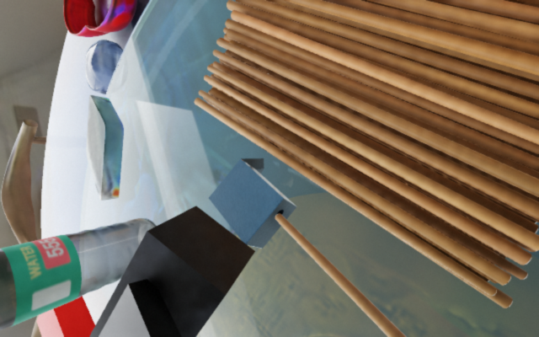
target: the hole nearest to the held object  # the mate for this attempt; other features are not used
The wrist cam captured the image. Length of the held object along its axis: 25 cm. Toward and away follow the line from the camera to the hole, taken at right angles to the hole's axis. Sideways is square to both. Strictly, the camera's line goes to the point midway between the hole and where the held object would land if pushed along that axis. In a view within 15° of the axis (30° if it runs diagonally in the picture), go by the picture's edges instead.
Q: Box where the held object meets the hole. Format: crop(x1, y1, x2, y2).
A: crop(230, 160, 330, 260)
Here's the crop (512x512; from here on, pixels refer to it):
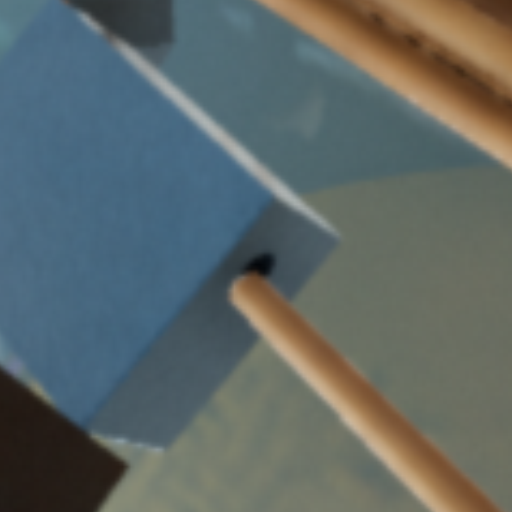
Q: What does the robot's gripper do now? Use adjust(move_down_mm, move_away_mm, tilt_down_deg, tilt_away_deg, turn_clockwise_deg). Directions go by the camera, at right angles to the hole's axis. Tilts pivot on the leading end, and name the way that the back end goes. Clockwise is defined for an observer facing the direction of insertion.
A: adjust(-2.6, 4.3, 0, -6, 0)
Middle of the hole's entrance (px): [256, 271]
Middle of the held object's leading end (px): [241, 283]
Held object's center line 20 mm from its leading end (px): [345, 388]
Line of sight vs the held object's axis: 68°
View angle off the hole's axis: 62°
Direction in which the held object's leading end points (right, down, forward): [-0.64, -0.57, 0.51]
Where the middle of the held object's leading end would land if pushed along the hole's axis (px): [232, 274]
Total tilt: 6°
